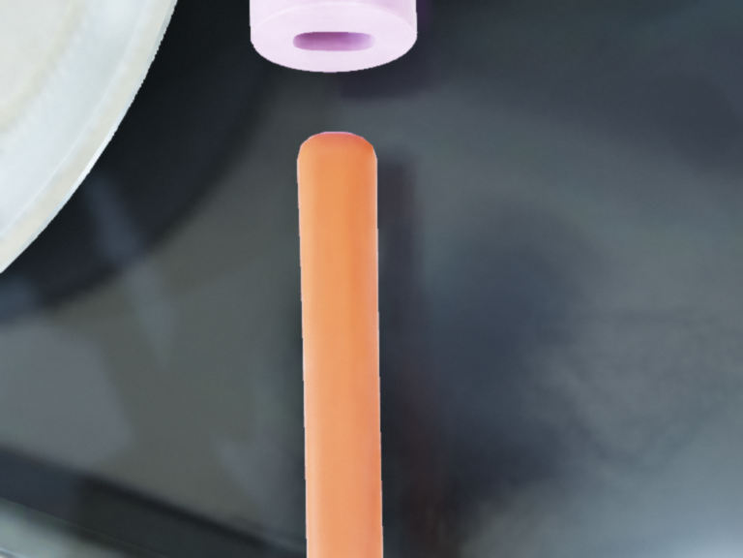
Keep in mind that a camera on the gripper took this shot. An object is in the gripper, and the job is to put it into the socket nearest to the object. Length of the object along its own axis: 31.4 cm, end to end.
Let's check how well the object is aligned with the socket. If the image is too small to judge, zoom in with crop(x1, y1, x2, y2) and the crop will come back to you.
crop(170, 0, 630, 460)
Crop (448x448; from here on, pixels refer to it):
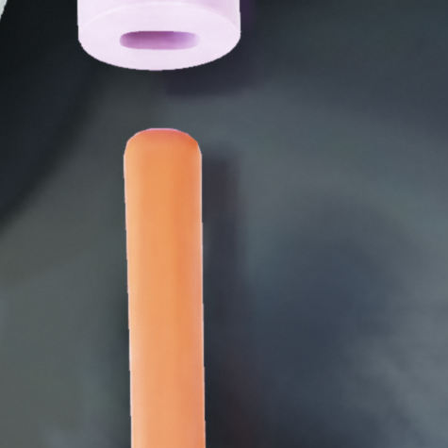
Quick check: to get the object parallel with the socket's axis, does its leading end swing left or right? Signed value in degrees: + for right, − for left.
-1
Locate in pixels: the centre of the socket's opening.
x=160, y=40
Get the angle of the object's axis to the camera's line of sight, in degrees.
63
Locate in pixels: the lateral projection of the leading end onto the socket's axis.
x=163, y=132
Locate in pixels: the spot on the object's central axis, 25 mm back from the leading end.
x=164, y=242
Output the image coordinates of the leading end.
x=162, y=132
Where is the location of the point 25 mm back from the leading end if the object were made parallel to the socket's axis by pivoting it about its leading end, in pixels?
x=166, y=247
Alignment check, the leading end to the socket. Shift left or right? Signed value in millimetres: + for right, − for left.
0
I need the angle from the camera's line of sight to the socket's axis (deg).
67
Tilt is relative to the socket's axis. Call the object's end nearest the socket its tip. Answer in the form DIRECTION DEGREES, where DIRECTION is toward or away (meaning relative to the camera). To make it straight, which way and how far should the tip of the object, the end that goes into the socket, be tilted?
toward 10
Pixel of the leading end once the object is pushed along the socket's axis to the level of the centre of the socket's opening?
x=158, y=40
